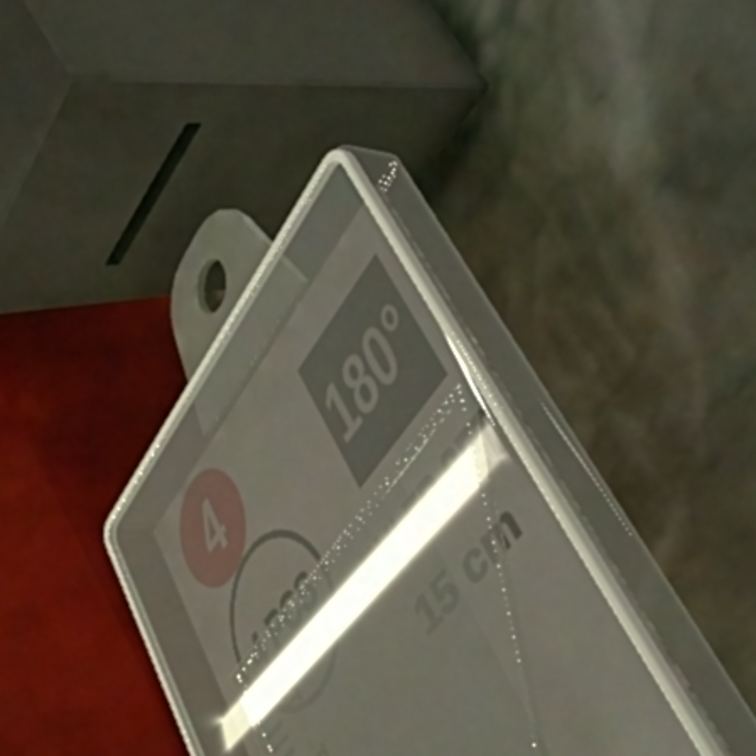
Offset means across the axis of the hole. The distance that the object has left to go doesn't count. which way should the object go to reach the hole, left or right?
left

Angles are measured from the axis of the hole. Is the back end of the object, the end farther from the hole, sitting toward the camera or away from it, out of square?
Toward the camera

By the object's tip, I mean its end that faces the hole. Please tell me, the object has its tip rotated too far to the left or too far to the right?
Too far to the right.

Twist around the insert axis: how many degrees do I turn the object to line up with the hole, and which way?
2°, counterclockwise
